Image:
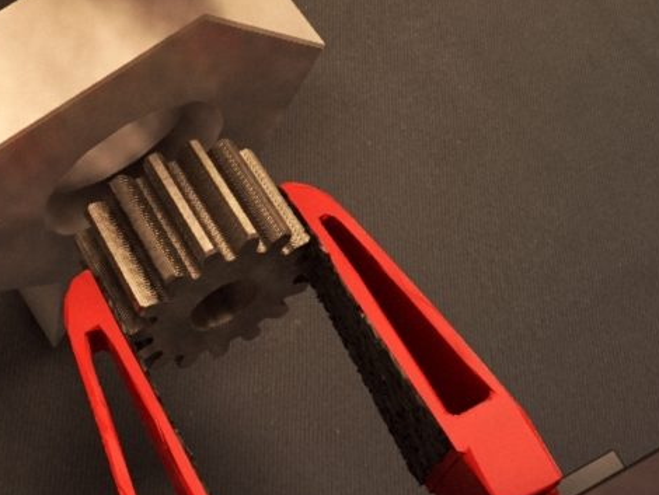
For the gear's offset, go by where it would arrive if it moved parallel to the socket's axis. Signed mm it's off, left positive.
-1.2 mm
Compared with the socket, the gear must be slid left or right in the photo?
Left
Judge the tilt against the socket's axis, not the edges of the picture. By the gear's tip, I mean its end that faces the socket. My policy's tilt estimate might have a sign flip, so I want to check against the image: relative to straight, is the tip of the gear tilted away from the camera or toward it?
The tip is tilted away from the camera.
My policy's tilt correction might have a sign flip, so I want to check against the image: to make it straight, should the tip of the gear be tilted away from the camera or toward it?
The tip should be tilted toward the camera.
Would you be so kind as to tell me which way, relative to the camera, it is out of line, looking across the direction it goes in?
Toward the camera
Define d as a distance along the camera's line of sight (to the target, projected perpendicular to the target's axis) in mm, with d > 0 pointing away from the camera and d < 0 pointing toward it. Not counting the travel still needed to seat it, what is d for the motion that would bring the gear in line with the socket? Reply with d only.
3.4
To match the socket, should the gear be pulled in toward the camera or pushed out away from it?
Pushed out
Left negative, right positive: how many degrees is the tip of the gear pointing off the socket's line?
3°
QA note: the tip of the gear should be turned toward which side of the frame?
Left
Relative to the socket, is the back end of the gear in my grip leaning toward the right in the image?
No
